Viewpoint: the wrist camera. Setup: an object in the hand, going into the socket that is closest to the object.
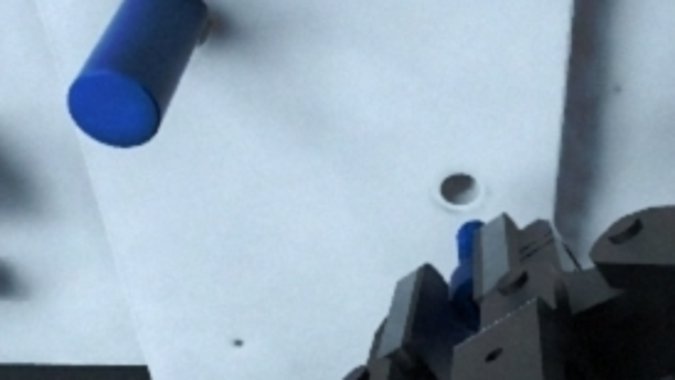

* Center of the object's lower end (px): (475, 237)
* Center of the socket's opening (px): (460, 190)
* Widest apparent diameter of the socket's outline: 40 px
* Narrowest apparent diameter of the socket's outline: 31 px
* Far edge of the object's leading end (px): (475, 254)
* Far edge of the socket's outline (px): (460, 205)
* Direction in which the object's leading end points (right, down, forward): [-0.02, -0.43, 0.90]
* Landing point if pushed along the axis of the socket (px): (475, 189)
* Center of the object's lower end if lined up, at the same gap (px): (459, 237)

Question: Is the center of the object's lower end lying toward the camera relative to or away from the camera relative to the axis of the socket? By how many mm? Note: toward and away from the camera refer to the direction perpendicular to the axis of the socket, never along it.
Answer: Toward, 0.1 mm

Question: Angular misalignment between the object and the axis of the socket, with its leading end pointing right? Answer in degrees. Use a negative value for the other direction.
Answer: -3

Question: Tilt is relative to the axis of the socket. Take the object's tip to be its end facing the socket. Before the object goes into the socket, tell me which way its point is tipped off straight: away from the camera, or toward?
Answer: Away
